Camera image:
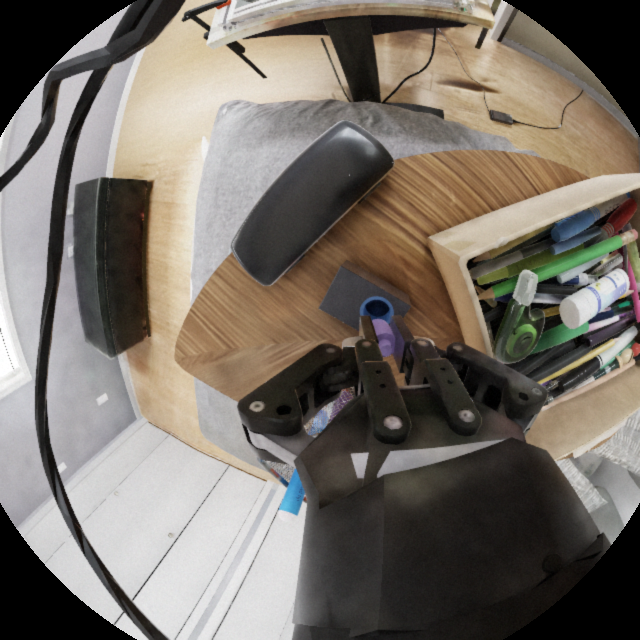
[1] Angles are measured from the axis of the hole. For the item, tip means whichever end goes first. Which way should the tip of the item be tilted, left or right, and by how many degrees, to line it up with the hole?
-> Right, 11 degrees

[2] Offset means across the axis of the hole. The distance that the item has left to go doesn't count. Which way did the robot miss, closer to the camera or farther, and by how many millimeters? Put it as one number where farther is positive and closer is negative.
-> +2 mm

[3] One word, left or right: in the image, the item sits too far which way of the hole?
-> right

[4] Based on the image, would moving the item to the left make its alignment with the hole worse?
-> No
